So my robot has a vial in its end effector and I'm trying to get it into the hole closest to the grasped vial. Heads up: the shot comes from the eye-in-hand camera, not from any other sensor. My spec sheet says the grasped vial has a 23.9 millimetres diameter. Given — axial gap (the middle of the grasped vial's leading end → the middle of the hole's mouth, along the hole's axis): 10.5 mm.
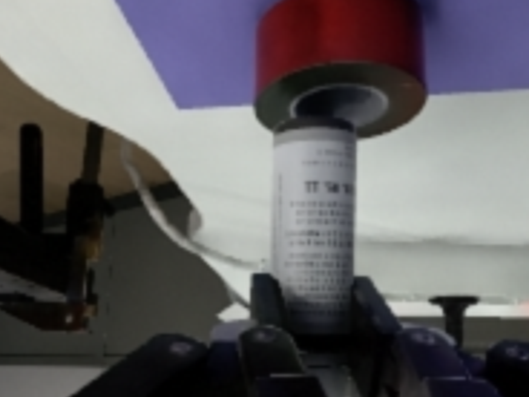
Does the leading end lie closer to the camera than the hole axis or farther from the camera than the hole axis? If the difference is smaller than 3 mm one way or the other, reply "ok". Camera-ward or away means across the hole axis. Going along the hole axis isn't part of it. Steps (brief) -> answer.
Leading end at (314, 125), hole at (338, 109)
Gap along the axis ≈ 10.5 mm
Pushed straight in, it lands at (315, 92)
Its miss has a component of 18.3 px closer to the camera
Scale that way ≈ 1.61 px/mm
Offset = 18.3 / 1.61 = 11.4 mm
=> Closer
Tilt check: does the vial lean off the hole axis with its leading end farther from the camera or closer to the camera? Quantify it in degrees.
10° closer
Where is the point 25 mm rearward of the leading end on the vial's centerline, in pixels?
(312, 212)
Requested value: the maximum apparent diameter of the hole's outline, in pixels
90
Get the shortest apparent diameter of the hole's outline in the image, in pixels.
41
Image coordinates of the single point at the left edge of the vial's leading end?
(273, 127)
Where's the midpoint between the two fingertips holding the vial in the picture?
(307, 306)
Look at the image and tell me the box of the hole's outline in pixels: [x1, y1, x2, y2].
[294, 86, 383, 127]
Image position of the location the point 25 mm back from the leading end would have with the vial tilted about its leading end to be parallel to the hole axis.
(313, 209)
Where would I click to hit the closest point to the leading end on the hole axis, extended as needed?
(338, 141)
